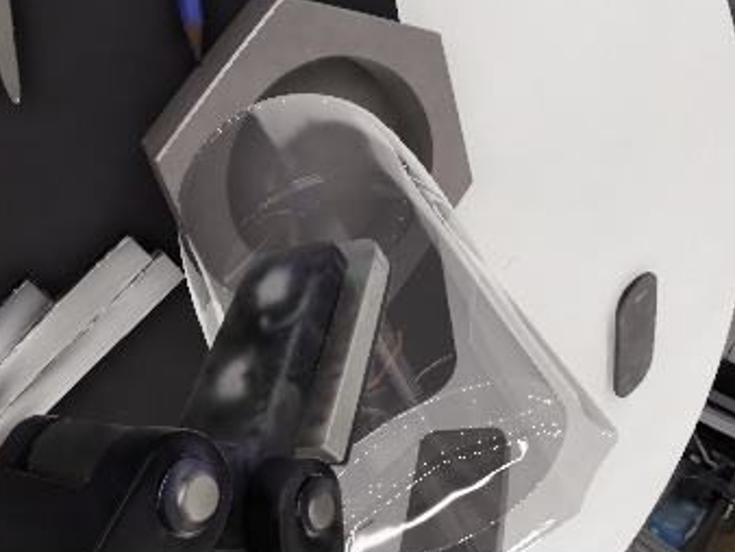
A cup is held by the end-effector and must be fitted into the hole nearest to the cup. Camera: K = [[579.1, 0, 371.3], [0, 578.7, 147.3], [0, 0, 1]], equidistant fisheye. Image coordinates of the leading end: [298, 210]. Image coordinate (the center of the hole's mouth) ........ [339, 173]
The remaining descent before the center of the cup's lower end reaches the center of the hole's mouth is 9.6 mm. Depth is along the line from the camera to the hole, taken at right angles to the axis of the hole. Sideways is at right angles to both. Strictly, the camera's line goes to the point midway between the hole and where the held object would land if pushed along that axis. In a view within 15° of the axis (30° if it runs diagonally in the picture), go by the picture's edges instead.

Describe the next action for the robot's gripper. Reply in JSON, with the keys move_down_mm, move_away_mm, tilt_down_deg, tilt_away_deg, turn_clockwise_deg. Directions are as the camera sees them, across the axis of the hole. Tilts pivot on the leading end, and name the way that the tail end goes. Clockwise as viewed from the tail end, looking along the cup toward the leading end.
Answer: {"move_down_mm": -17.6, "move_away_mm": 12.2, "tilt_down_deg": -13, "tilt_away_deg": 6, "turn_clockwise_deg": 0}
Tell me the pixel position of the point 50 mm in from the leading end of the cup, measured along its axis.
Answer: [342, 298]
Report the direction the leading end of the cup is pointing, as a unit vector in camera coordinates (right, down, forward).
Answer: [-0.33, -0.35, 0.88]
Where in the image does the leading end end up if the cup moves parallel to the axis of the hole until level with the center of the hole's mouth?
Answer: [286, 201]
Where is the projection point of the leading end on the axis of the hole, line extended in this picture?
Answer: [353, 180]
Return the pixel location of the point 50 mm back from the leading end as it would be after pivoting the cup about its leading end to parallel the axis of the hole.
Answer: [382, 270]
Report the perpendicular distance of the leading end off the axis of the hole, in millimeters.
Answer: 21.4 mm
